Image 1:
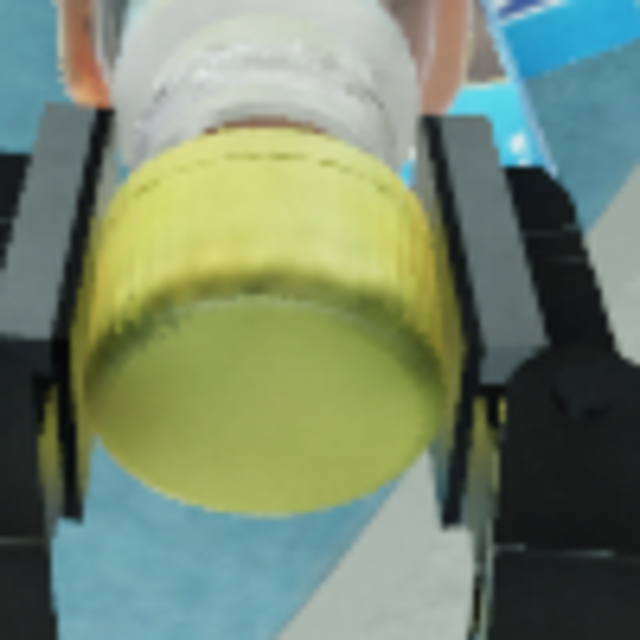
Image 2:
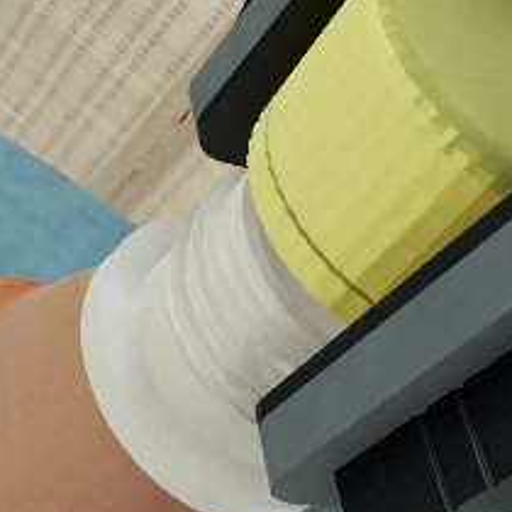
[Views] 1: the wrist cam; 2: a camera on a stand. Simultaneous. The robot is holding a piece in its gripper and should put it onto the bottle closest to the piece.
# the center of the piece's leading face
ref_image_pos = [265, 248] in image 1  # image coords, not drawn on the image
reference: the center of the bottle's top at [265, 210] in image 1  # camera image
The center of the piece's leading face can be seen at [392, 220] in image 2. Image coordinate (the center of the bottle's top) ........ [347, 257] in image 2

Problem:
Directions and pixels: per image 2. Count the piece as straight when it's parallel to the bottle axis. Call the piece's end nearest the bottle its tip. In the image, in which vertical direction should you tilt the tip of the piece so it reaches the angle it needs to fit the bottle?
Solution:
Up
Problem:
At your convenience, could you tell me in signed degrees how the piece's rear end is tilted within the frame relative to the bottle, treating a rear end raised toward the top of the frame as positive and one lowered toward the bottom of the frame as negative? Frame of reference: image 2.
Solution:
+5°
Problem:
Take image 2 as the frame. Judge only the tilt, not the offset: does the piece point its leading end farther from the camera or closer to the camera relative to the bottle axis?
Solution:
farther
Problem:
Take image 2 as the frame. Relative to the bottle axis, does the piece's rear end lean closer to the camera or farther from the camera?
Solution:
closer
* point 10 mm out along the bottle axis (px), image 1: [265, 270]
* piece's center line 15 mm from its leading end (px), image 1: [265, 365]
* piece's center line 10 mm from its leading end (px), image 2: [455, 153]
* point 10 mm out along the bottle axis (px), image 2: [417, 198]
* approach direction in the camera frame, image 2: [-0.54, 0.63, 0.56]
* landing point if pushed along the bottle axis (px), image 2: [347, 257]
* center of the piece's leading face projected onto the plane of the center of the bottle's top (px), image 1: [265, 210]
